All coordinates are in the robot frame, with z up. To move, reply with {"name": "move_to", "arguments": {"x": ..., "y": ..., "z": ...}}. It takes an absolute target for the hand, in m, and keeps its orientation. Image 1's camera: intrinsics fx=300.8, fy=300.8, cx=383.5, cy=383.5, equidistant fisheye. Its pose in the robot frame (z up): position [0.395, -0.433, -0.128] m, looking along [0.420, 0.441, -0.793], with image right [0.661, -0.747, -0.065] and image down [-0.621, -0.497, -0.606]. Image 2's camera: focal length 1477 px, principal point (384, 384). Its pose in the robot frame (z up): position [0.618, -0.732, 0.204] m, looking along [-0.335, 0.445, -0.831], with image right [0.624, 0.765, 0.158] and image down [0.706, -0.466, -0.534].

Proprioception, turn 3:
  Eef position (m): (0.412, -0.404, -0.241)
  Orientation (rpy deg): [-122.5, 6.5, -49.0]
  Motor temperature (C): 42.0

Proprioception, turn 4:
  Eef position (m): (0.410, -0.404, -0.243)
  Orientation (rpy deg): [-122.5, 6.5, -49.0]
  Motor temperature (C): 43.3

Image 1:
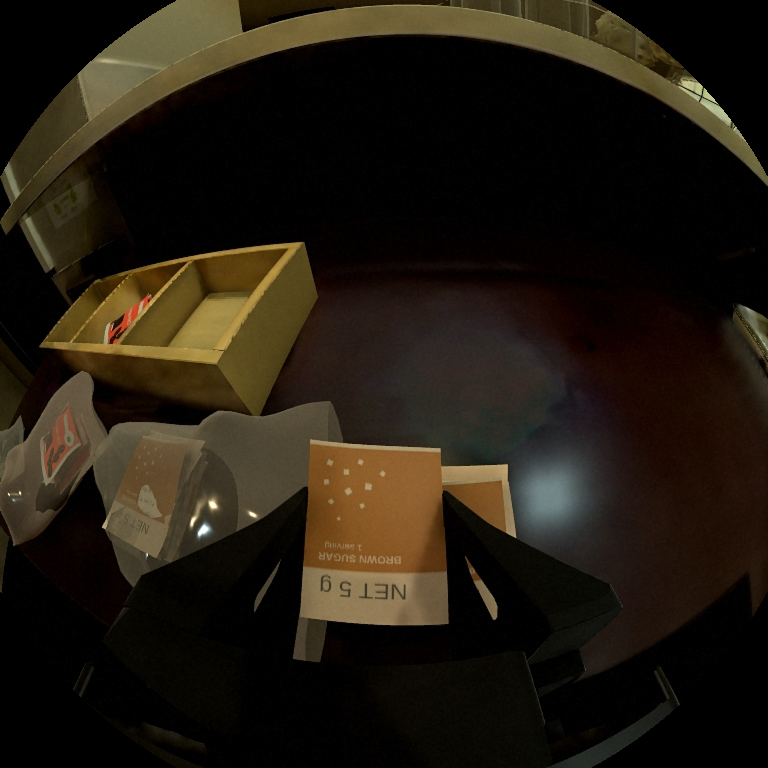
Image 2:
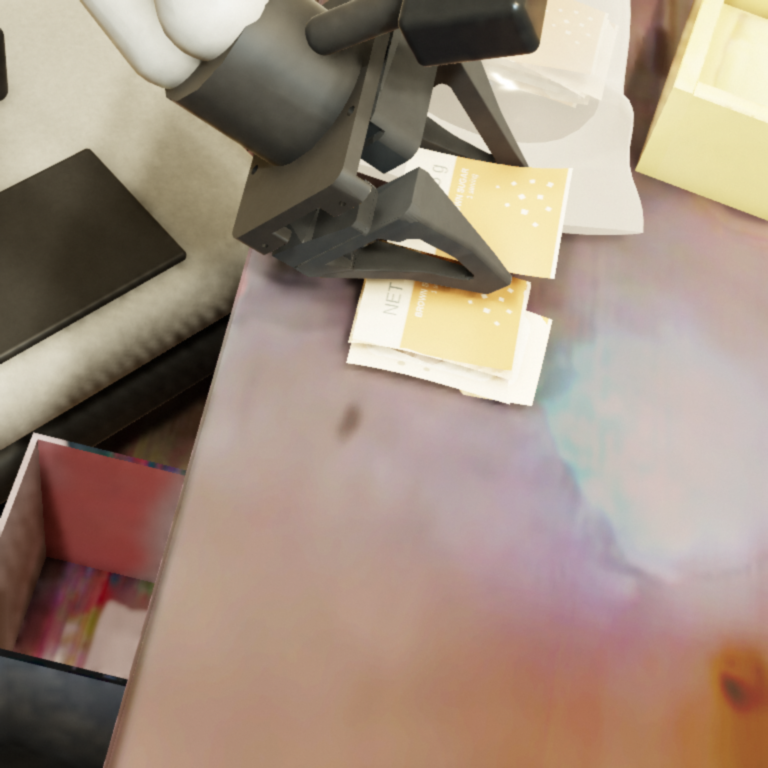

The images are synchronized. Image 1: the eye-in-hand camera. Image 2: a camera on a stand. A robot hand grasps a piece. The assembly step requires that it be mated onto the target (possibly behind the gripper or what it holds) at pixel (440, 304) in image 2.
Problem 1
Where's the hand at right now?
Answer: (0.410, -0.404, -0.243)
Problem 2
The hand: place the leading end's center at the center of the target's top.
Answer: {"name": "move_to", "arguments": {"x": 0.423, "y": -0.430, "z": -0.265}}
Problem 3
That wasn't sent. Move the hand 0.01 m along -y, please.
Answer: {"name": "move_to", "arguments": {"x": 0.410, "y": -0.414, "z": -0.243}}
